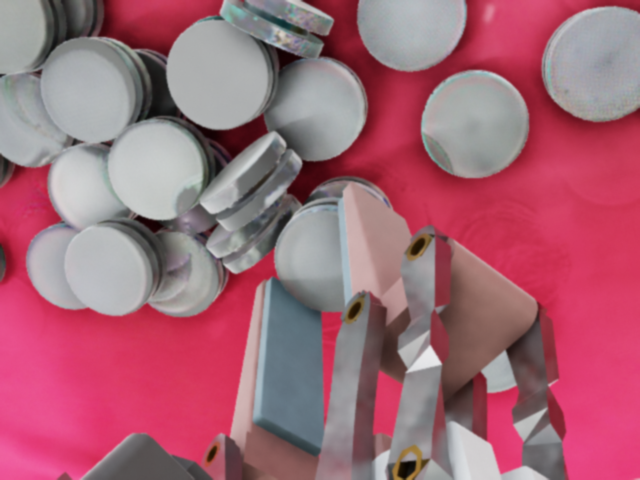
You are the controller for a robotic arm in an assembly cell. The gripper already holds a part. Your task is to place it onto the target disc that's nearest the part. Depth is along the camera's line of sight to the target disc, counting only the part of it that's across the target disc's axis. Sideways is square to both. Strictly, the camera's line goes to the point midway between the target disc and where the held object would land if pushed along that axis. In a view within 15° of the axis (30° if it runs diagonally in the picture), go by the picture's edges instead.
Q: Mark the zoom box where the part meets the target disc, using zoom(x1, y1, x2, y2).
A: zoom(270, 140, 490, 360)
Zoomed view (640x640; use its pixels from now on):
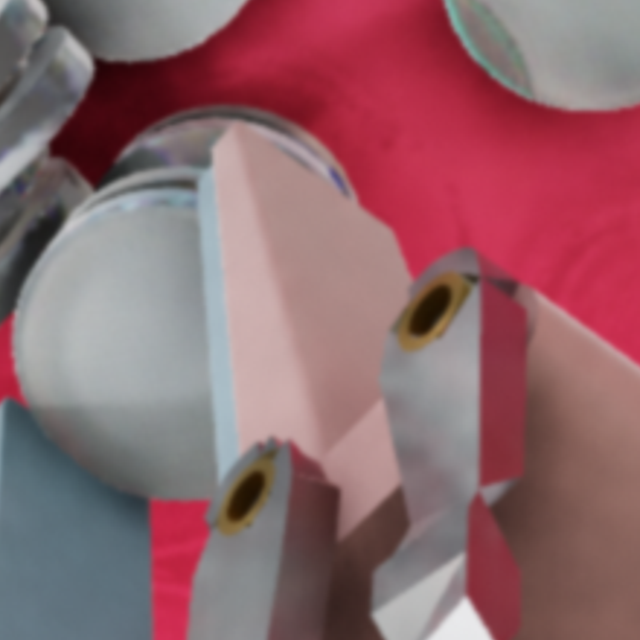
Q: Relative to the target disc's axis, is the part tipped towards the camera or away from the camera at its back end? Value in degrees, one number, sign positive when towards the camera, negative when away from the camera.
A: -3
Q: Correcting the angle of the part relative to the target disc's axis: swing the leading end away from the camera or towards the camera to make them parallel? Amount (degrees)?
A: away, 3°
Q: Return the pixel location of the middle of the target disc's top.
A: (213, 266)
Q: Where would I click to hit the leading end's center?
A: (189, 312)
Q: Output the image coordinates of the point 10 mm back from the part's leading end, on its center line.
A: (173, 347)
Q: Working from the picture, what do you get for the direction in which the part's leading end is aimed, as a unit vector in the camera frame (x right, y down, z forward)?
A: [0.18, -0.35, 0.92]
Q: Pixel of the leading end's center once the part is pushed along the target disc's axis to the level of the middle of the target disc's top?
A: (213, 264)
